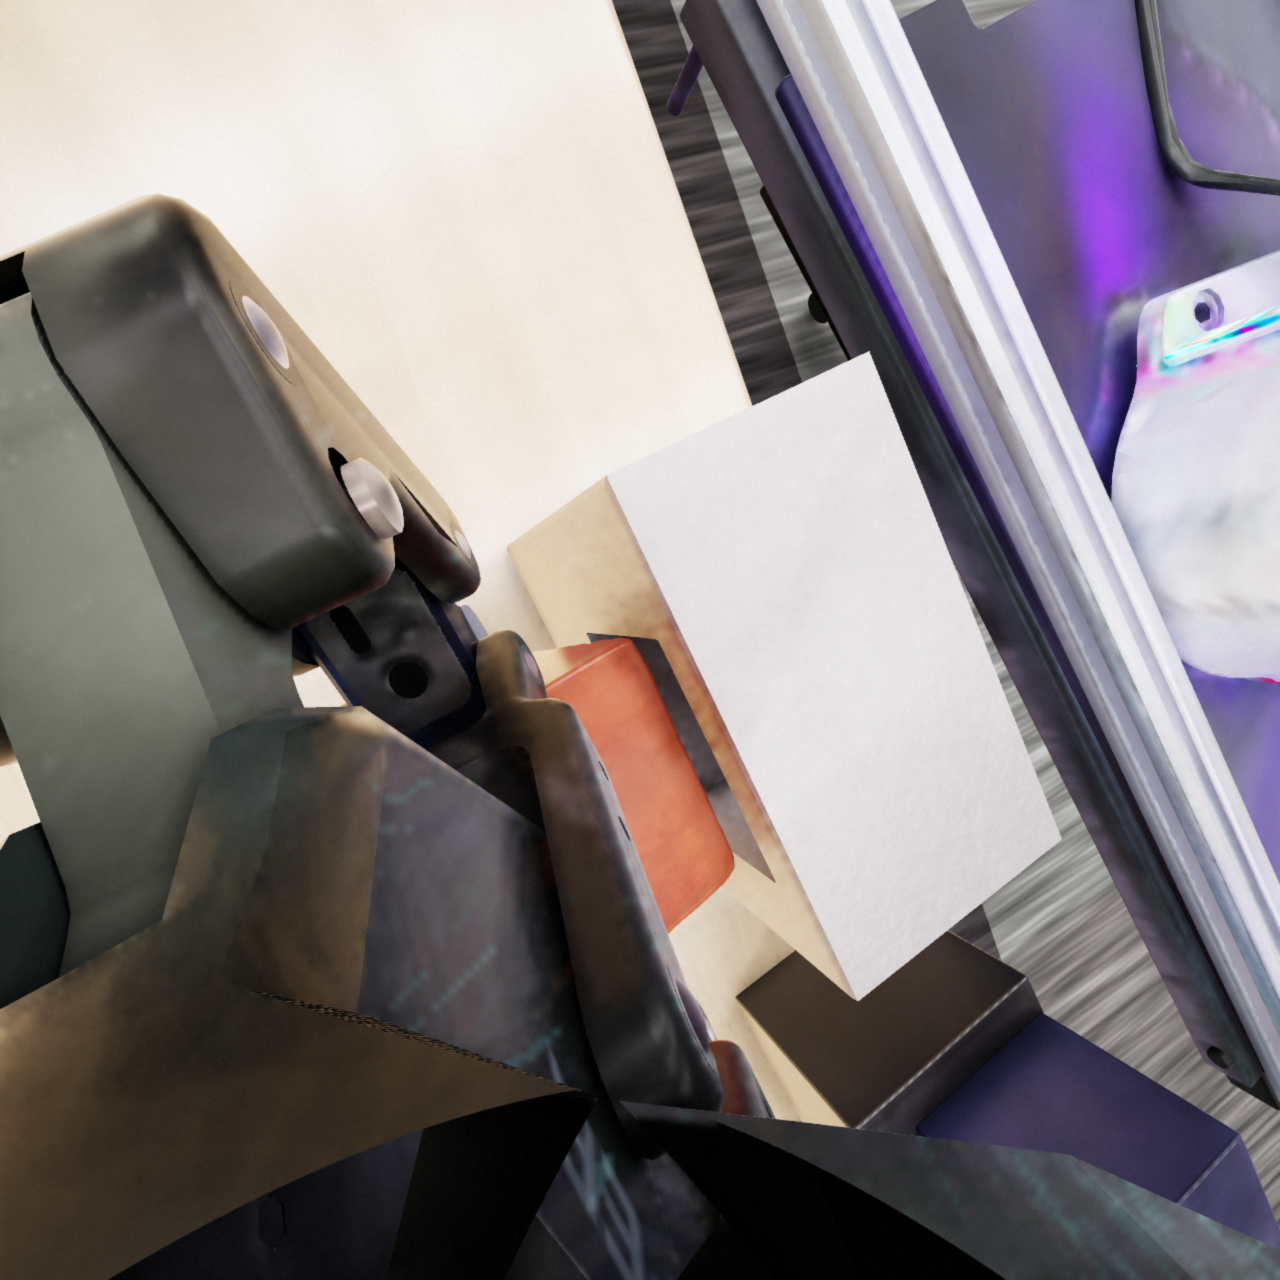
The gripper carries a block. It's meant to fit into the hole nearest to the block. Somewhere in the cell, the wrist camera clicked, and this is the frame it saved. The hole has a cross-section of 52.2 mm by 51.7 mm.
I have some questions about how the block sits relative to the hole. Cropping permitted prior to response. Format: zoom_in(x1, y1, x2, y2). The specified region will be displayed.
zoom_in(400, 420, 940, 960)
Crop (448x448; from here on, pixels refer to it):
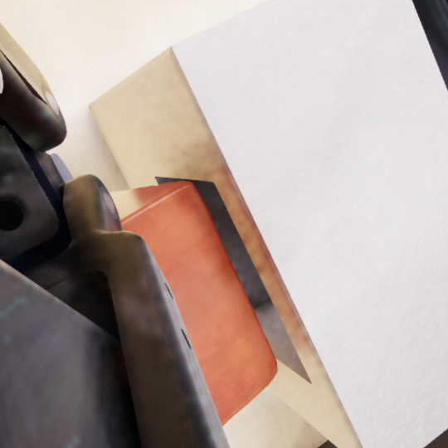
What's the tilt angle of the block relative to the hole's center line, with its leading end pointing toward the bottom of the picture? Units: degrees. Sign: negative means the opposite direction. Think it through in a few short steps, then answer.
Leading end at (184, 272)
10 mm back along its center line: (154, 293)
If it were straight, that would be at (151, 292)
The difference has a component of 2.3 px toward the bottom of the picture
At about 4.01 px/mm, that's 2.3 / 4.01 = 0.6 mm
Its rear end leans asin(0.6 / 10) = 3° that way, so its leading end points toward the top of the picture
Final answer: -3
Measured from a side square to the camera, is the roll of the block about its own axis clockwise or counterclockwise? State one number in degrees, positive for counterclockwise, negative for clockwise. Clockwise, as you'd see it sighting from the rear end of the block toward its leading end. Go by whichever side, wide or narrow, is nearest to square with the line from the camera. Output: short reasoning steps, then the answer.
Across its leading end, its midline runs from (143, 185) to (223, 354)
Square to the camera, that would run from (131, 192) to (239, 355)
So it's rolled about 19° clockwise
Final answer: -19
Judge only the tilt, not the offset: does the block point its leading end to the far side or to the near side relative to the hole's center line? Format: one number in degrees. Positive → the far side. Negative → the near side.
15
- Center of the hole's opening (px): (223, 267)
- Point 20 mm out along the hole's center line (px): (156, 307)
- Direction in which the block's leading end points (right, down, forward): [0.74, -0.43, 0.51]
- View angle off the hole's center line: 77°
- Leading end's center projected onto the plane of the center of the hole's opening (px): (215, 254)
